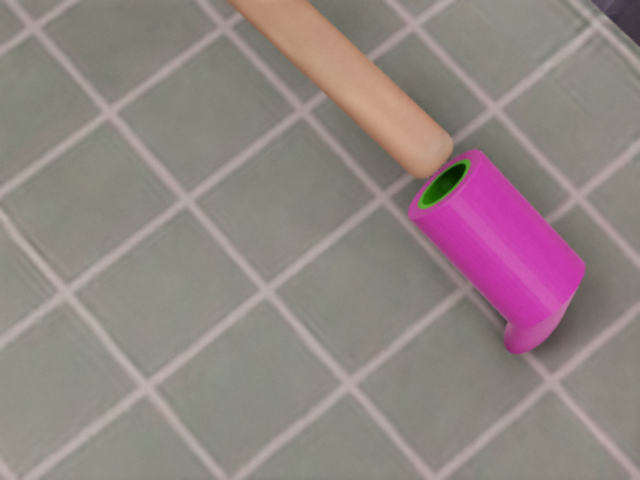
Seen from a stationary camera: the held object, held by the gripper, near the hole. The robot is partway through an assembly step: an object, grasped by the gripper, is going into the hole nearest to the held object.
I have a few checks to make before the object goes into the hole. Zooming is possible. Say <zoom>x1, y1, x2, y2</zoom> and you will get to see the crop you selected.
<zoom>330, 0, 590, 260</zoom>
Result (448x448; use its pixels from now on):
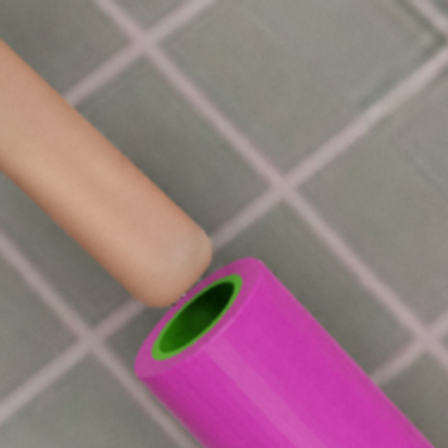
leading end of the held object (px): (189, 283)
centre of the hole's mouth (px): (196, 317)
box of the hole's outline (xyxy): [159, 281, 234, 352]
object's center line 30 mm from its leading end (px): (53, 155)
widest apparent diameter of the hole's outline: 99 px
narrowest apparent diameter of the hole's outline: 29 px
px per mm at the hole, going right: 6.1
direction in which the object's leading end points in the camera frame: [0.73, 0.68, 0.11]
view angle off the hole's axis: 73 degrees

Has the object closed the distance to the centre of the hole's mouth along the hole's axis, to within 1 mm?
no
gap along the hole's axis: 7.1 mm
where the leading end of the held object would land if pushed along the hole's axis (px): (218, 314)
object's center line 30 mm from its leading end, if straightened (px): (64, 150)

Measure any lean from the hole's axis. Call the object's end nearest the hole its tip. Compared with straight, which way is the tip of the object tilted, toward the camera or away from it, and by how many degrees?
Toward the camera, 9°

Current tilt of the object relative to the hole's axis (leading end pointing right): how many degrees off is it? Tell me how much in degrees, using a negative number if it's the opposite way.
3

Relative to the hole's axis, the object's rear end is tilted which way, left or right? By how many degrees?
left, 3 degrees

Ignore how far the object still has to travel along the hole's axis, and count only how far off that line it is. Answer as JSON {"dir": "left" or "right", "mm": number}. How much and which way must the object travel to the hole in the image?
{"dir": "left", "mm": 2.9}

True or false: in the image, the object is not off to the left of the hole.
True

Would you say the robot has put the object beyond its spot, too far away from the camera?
No
